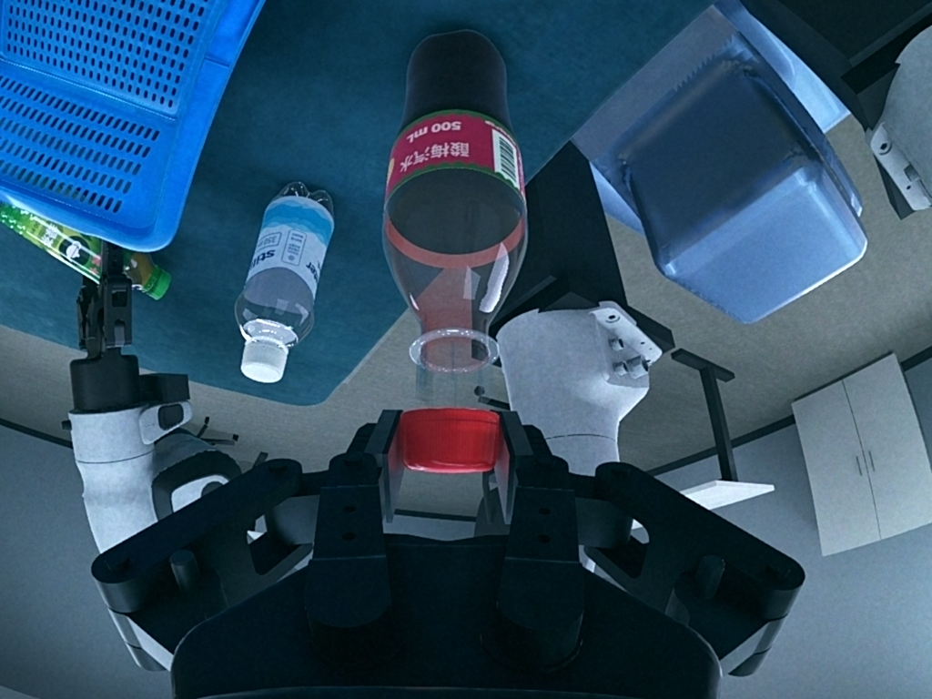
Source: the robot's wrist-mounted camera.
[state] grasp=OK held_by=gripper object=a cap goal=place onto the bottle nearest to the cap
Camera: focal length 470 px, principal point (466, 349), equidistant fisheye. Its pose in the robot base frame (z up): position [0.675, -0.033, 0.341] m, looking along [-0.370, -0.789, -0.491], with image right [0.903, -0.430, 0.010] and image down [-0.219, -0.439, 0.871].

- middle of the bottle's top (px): (454, 397)
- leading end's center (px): (449, 415)
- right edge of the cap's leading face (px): (499, 415)
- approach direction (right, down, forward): [-0.01, -0.87, 0.49]
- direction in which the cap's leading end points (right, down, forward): [0.00, -0.96, 0.28]
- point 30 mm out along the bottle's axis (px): (454, 484)
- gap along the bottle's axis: 7.8 mm
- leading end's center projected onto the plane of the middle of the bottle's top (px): (449, 393)
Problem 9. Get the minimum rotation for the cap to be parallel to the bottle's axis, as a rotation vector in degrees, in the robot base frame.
[-11, 6, 0]
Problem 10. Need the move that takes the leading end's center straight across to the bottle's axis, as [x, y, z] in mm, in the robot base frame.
[-0.2, -3.9, 0.0]
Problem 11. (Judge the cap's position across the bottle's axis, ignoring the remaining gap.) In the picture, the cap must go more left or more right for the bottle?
More right
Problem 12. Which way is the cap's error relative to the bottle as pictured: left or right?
Left
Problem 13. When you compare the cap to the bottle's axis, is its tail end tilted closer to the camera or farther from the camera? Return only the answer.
farther
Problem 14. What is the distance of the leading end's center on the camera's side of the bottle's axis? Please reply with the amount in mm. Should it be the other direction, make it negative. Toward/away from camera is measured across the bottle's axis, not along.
3.6
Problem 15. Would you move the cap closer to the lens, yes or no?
No
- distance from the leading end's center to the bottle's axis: 3.9 mm
